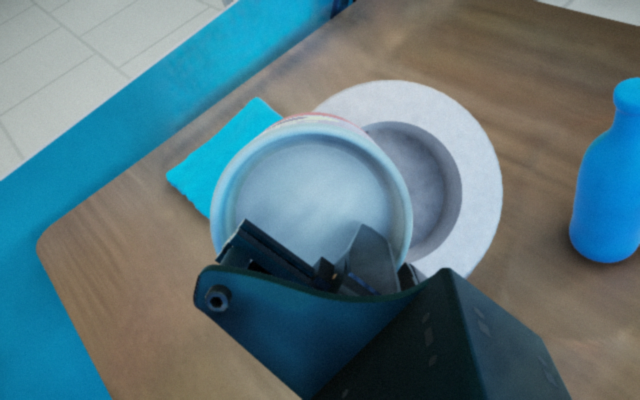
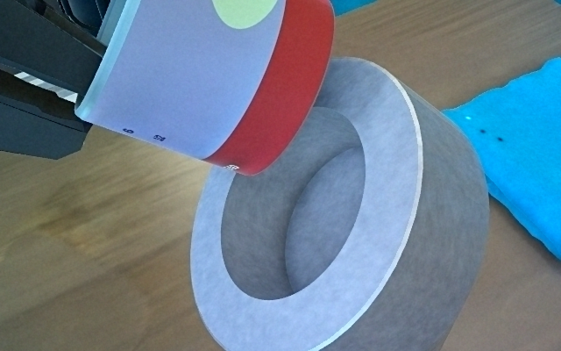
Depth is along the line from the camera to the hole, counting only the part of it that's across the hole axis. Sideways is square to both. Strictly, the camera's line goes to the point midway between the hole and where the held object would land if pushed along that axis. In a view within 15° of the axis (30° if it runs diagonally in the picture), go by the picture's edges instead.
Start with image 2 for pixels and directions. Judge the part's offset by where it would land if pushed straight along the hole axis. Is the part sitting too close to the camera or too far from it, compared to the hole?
Too far

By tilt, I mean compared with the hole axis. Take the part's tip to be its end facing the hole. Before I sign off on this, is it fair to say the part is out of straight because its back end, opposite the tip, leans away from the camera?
Yes

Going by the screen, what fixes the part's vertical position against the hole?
Bring it lower

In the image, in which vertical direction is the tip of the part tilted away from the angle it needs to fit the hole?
Up

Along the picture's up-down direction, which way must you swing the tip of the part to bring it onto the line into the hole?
Downward
